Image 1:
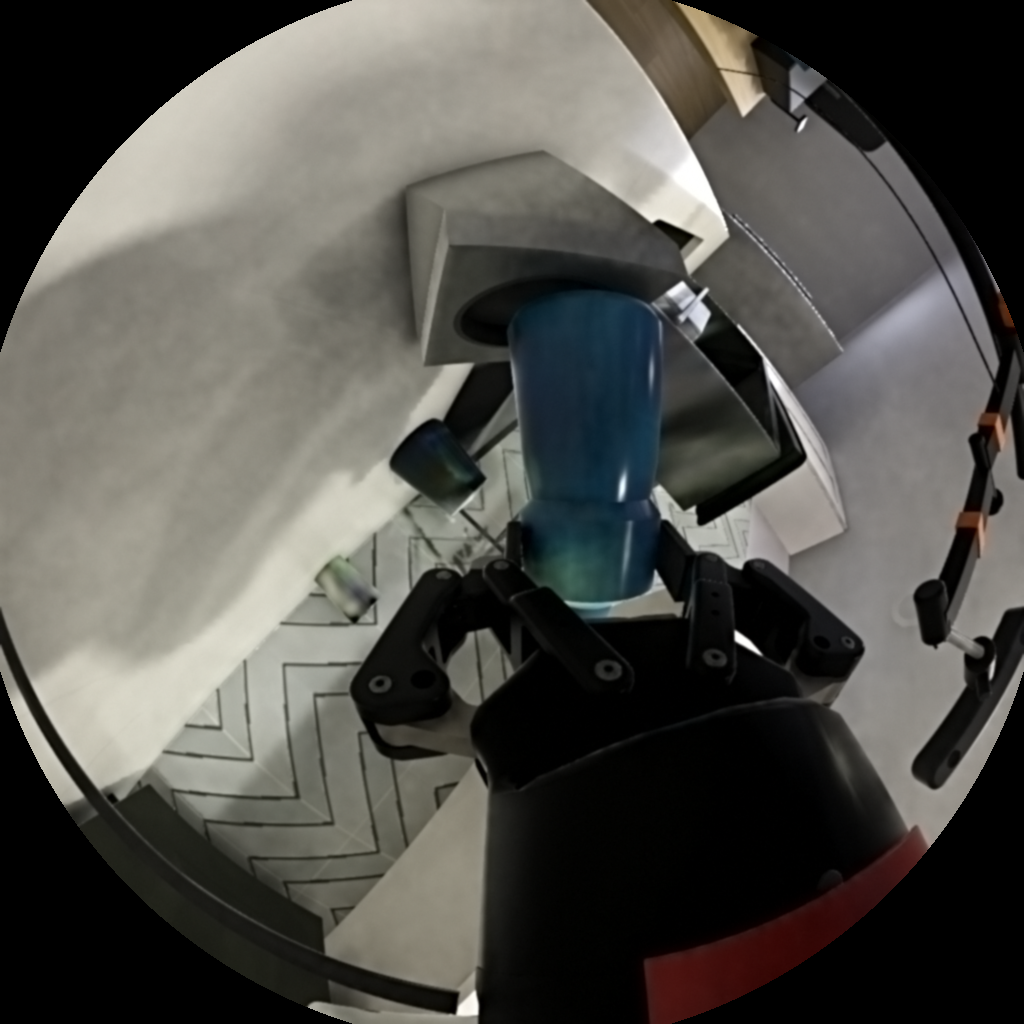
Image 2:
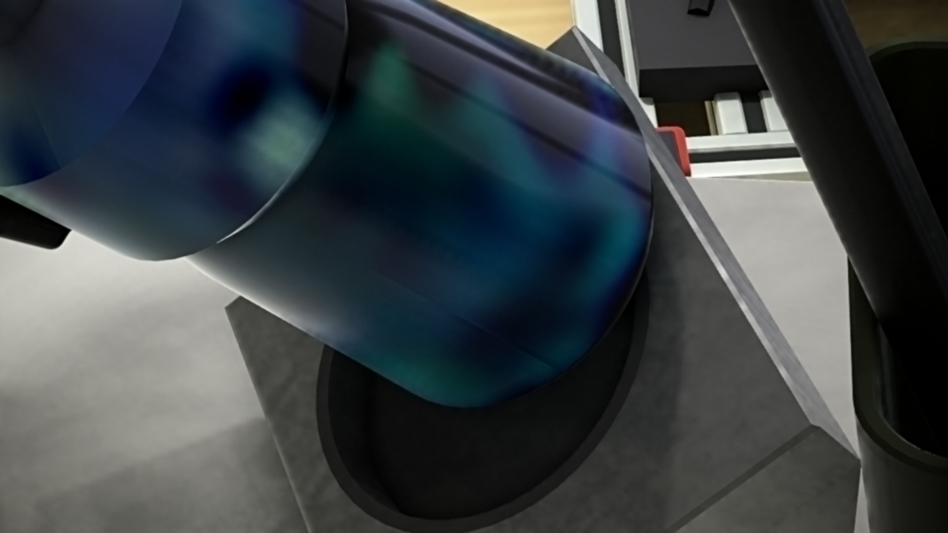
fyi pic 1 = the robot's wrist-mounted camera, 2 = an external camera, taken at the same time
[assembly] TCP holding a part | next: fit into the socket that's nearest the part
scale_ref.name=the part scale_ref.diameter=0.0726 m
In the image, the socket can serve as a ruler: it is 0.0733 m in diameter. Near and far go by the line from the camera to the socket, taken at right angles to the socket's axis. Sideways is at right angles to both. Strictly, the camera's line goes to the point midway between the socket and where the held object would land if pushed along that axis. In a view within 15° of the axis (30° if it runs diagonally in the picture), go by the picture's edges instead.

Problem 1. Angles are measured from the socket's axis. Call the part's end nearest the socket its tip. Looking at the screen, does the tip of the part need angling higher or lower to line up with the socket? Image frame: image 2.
Lower

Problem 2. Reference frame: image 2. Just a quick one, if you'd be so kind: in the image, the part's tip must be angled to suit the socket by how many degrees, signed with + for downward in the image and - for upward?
+8°

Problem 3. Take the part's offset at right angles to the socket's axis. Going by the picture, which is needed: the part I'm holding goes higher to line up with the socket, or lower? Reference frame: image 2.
lower

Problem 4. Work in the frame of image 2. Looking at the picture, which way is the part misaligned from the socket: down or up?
Up

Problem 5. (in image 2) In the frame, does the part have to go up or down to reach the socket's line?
It has to go down in the frame.
